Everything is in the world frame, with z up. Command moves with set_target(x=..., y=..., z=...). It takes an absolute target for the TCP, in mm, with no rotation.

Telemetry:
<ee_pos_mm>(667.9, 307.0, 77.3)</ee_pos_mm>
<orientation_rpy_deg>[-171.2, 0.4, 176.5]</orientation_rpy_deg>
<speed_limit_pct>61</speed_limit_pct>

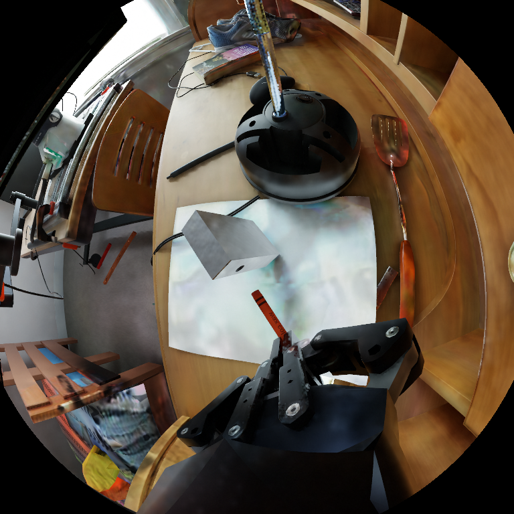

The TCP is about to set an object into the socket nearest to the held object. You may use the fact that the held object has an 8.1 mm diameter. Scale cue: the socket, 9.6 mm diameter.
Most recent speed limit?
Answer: 61%
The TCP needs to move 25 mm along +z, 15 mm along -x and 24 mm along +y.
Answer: set_target(x=652.9, y=331.0, z=102.3)
